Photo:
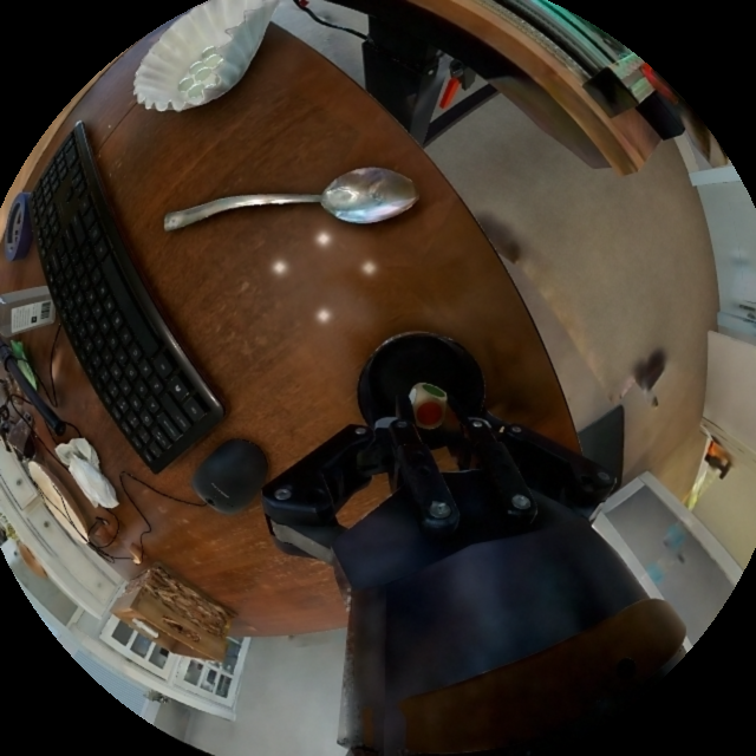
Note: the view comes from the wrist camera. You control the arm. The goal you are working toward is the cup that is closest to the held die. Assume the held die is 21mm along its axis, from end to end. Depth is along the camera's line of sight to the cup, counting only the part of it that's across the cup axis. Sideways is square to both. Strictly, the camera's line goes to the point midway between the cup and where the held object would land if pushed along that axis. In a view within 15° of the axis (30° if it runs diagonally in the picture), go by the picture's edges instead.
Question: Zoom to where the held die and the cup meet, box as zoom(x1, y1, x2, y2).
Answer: zoom(330, 290, 530, 490)
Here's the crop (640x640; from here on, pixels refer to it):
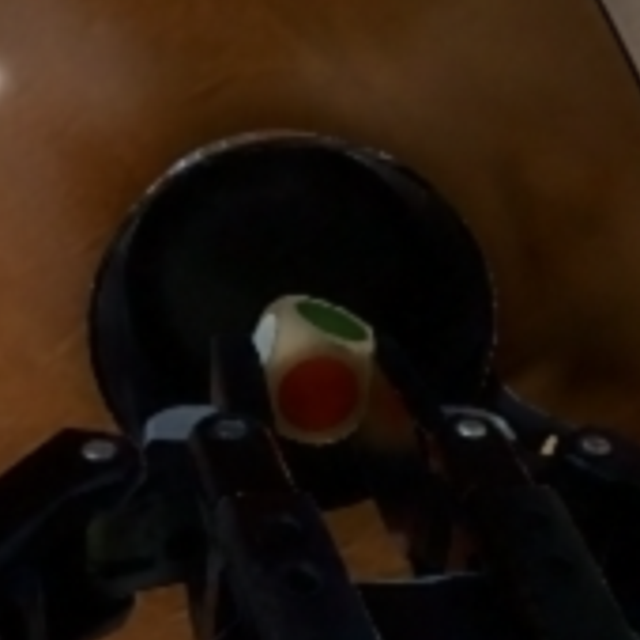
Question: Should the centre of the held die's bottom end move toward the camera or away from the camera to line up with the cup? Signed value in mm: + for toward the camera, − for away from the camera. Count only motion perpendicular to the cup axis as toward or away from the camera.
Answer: 0.4
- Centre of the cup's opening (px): (298, 340)
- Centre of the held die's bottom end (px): (301, 345)
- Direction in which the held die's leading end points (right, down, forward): [0.01, -0.34, 0.94]
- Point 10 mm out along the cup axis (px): (306, 360)
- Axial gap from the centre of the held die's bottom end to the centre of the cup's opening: 1.8 mm
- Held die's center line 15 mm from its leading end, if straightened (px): (313, 377)
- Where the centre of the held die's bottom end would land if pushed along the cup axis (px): (299, 341)
